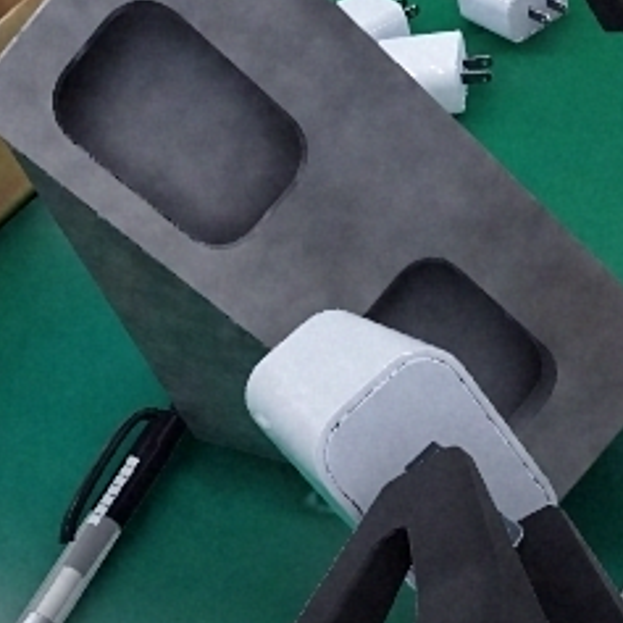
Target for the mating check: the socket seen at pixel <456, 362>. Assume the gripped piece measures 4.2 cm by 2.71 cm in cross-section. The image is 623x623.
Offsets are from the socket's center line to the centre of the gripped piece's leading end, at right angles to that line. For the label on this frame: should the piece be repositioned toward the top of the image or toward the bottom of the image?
Top
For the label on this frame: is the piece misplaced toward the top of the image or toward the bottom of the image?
Bottom
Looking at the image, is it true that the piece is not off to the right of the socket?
Yes
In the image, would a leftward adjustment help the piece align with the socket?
No
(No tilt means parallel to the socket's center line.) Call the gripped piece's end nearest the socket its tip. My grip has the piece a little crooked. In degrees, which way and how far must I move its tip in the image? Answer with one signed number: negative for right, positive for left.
-9°
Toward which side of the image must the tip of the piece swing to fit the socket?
Right
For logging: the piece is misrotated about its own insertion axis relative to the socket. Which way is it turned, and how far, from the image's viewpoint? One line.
clockwise 11 degrees
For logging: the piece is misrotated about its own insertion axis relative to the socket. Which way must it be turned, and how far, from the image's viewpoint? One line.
counterclockwise 11 degrees
